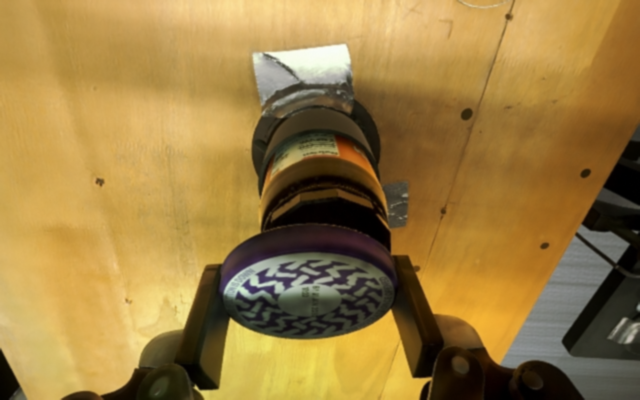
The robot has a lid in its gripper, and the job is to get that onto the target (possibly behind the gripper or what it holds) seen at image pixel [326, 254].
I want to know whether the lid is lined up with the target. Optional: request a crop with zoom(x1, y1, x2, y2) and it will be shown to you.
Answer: zoom(90, 70, 420, 400)
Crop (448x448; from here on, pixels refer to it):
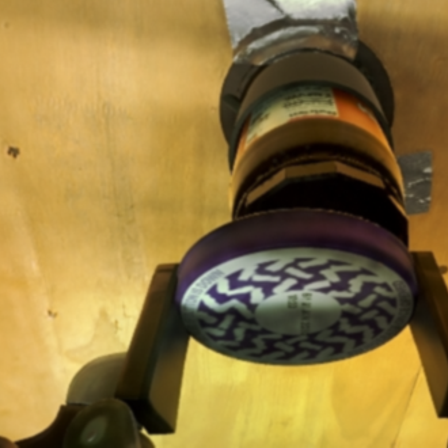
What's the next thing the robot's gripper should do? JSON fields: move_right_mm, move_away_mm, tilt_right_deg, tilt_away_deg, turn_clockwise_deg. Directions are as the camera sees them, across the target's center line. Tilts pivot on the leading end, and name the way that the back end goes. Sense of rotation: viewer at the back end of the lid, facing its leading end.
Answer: {"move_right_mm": 8.1, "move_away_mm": 4.7, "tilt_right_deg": 1, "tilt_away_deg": -16, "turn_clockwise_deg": 0}
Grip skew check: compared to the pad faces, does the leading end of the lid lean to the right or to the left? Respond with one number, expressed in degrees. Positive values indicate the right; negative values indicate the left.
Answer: 1
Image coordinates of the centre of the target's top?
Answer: (321, 251)
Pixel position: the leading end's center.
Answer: (297, 285)
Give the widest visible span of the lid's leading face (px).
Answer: 237
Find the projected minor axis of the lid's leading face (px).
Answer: 132
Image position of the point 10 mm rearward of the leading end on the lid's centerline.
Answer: (298, 318)
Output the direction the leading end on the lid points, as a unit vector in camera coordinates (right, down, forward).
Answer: [-0.04, -0.69, 0.72]
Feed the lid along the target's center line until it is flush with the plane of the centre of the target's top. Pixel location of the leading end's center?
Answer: (296, 241)
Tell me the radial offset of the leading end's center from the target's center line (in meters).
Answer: 0.0094
